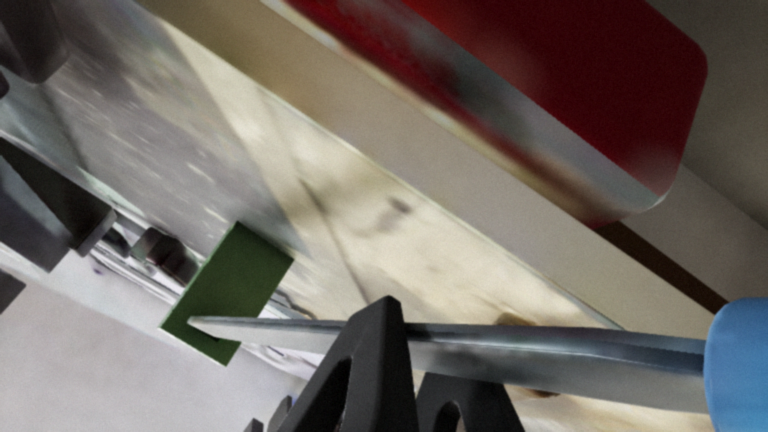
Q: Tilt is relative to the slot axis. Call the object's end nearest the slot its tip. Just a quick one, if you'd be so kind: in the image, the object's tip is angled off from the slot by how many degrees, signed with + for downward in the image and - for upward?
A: -2°
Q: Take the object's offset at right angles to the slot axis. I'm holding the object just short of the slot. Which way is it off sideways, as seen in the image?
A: Left.
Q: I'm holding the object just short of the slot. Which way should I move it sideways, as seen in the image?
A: Right.
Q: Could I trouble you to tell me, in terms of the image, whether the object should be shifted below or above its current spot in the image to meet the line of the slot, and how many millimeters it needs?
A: Below, 2.0 mm
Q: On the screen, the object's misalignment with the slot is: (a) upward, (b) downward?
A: (a) upward
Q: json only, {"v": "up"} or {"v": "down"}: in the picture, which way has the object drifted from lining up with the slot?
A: {"v": "up"}
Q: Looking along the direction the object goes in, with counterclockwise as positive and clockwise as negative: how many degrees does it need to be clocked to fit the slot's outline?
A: -5°
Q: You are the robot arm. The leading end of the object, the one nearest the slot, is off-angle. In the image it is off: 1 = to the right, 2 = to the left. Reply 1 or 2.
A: 2
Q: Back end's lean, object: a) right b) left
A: a
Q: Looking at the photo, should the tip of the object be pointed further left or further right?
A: It should be pointed further right.
